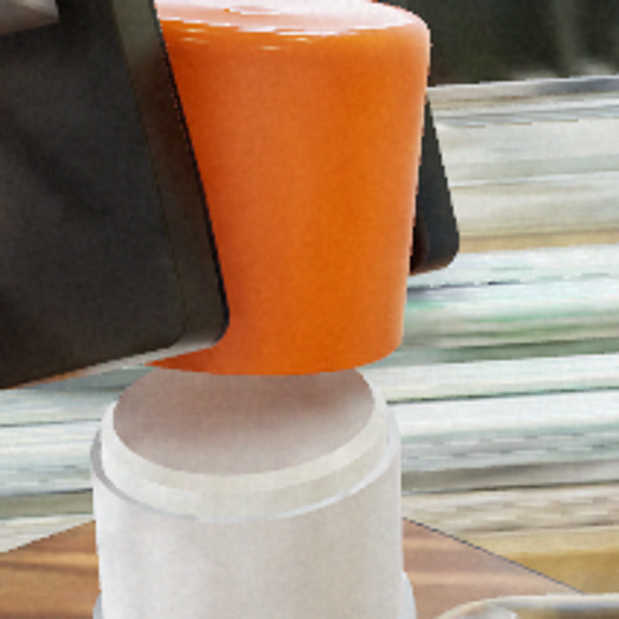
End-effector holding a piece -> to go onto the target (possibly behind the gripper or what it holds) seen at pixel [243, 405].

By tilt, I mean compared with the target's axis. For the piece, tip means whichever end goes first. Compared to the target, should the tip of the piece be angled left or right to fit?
Right.

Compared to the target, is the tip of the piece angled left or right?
Left.

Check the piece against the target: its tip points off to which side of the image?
Left

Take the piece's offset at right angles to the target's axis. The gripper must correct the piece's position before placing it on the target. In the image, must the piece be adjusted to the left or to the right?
To the right

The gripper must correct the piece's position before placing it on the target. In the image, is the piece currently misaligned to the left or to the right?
To the left

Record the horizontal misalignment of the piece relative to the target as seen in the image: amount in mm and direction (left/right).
0.9 mm left

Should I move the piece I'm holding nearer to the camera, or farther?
I should move it nearer.

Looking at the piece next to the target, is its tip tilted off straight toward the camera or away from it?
Its tip is tilted off toward the camera.
